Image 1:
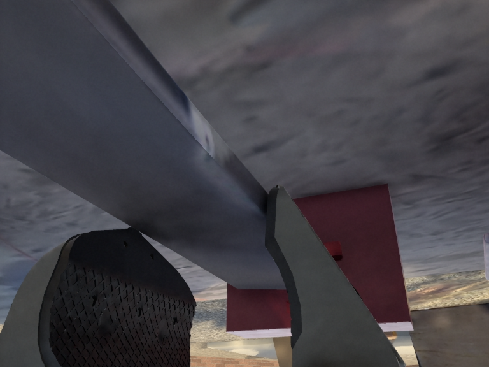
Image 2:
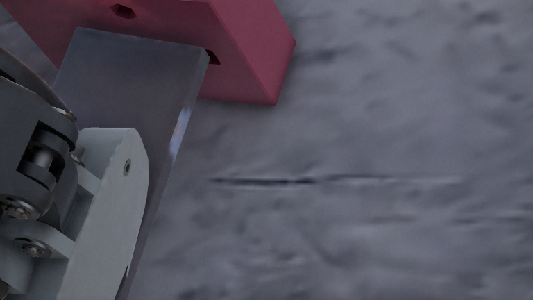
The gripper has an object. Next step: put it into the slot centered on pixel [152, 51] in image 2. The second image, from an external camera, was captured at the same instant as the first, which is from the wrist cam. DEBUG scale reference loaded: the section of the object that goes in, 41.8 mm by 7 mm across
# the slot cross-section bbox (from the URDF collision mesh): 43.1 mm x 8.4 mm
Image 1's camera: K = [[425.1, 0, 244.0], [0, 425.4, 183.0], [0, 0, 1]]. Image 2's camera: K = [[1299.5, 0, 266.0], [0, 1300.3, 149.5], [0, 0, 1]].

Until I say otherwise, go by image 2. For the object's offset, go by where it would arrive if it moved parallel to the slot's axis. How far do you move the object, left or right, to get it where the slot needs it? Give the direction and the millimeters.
3.8 mm right

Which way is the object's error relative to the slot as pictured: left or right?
Left

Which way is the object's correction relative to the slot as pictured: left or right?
Right

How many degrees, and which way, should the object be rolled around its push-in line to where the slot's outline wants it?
5° counterclockwise.

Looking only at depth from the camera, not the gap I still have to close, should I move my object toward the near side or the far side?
Toward the far side.

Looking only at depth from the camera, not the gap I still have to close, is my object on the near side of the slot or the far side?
It's on the near side.
